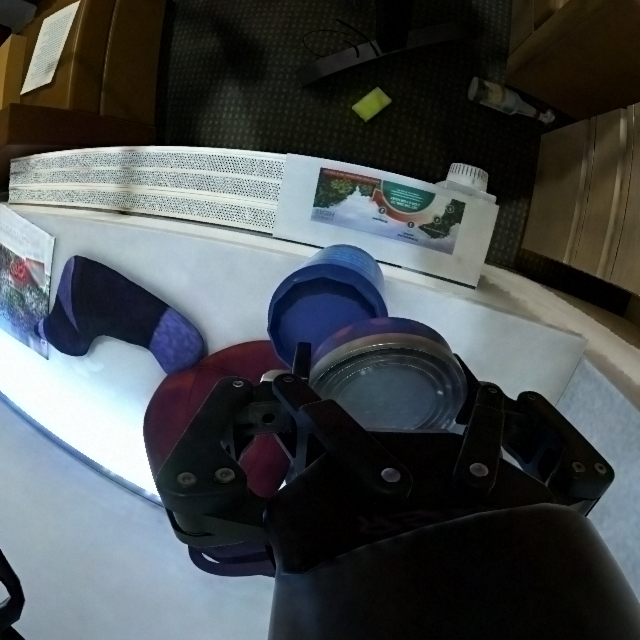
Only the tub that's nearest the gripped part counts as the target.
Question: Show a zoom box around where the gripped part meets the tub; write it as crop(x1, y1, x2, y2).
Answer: crop(180, 220, 550, 590)
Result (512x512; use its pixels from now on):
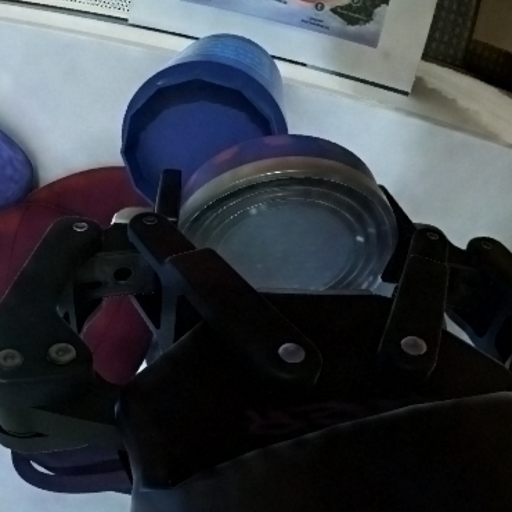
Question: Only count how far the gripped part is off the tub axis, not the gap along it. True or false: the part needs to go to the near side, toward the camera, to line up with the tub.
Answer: True
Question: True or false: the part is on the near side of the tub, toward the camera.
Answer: False
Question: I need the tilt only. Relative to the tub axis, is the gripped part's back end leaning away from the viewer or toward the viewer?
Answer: Away
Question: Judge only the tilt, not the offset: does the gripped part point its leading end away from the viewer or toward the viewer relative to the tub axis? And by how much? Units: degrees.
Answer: 11° toward
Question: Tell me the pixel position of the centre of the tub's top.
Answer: (198, 155)
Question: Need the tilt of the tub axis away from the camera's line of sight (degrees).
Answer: 25
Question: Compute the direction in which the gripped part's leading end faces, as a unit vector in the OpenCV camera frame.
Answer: [0.05, -0.53, 0.85]
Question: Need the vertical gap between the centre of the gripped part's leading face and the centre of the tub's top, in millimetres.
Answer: 28.4
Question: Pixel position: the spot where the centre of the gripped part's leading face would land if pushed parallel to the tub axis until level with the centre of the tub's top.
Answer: (278, 186)
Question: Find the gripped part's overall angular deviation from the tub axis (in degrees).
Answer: 13
